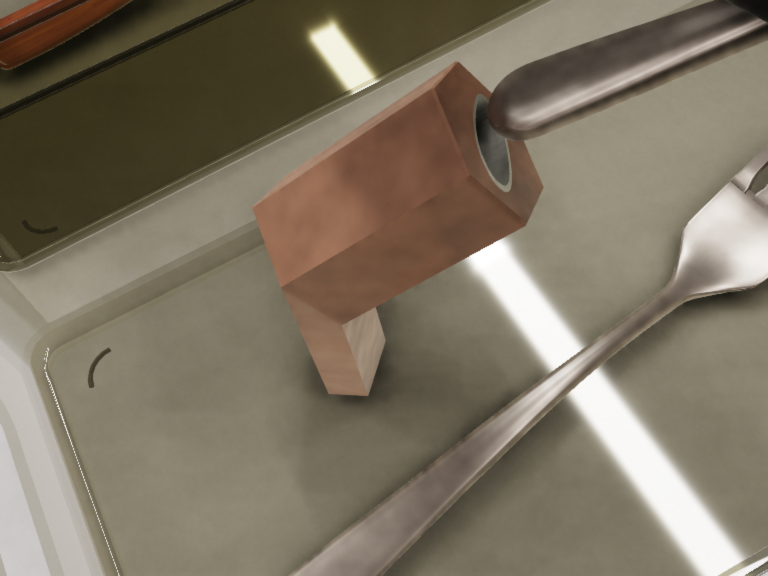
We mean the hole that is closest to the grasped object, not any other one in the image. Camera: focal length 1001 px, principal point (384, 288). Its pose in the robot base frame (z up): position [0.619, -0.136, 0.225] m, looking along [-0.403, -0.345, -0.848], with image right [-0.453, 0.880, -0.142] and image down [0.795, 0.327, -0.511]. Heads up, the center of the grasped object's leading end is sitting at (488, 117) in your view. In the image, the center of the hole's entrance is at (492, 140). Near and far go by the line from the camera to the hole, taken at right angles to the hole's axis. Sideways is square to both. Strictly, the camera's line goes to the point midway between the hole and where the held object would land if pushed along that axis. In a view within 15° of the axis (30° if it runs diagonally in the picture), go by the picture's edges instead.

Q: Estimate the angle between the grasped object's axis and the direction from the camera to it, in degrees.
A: 74 deg
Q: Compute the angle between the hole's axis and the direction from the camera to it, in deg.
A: 69 deg
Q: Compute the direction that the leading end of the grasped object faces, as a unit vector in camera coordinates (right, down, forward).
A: [-0.86, 0.29, 0.42]
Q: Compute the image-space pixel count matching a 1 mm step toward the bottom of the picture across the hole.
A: 5.2
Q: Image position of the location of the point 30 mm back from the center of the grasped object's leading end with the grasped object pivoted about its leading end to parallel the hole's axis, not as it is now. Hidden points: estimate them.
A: (626, 31)
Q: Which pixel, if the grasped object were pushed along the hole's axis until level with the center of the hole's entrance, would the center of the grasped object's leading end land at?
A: (476, 124)
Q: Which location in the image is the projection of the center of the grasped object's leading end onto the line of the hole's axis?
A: (503, 133)
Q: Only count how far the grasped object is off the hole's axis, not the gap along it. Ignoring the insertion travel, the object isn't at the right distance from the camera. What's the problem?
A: It's too close to the camera.
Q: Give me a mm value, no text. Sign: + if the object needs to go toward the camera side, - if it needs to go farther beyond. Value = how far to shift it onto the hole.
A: -2.5
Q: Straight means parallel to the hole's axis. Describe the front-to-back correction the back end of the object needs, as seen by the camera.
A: Leaning toward the camera
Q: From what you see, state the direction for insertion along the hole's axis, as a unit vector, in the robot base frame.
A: [0.46, -0.70, -0.54]
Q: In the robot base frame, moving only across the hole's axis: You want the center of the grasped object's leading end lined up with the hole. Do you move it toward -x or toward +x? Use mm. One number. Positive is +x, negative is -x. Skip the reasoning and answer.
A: -0.3
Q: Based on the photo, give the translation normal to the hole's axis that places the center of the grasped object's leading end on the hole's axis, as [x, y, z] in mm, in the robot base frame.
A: [-0.3, 2.8, -3.9]
